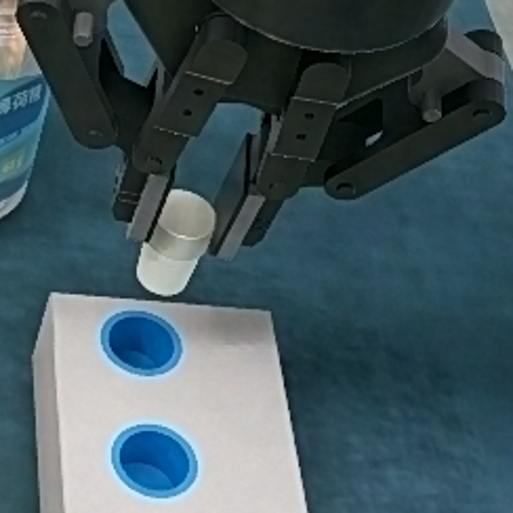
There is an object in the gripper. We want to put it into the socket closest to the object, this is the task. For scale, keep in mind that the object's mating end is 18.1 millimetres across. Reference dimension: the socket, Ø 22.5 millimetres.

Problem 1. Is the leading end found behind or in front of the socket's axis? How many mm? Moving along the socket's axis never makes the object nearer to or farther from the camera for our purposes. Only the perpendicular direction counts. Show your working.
Leading end at (161, 277), socket at (141, 342)
Gap along the axis ≈ 29.6 mm
Pushed straight in, it lands at (140, 334)
Its miss has a component of 6.9 px away from the viewer
Scale that way ≈ 2.24 px/mm
Offset = 6.9 / 2.24 = 3.1 mm
=> behind, 3.1 mm
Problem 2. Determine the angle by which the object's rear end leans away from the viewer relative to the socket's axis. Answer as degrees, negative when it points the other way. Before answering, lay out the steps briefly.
Leading end at (161, 277)
30 mm back along its center line: (184, 212)
If it were straight, that would be at (184, 213)
The difference has a component of 0.4 px away from the viewer
At about 2.25 px/mm, that's 0.4 / 2.25 = 0.2 mm
Its rear end leans asin(0.2 / 30) = 0° that way
=> 0
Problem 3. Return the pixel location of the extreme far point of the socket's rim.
(149, 319)
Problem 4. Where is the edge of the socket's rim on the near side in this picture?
(132, 366)
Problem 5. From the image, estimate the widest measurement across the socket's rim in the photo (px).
68 px
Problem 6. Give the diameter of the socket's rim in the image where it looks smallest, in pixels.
51 px
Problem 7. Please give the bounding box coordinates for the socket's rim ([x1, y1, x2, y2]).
[108, 316, 174, 369]
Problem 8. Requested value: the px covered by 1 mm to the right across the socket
3.0
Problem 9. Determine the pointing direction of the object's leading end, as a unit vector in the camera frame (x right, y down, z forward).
[-0.22, 0.65, 0.73]
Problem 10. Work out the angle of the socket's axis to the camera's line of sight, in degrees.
41°
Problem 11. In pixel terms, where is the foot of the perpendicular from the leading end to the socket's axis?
(162, 284)
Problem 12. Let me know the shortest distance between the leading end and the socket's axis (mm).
3.3 mm
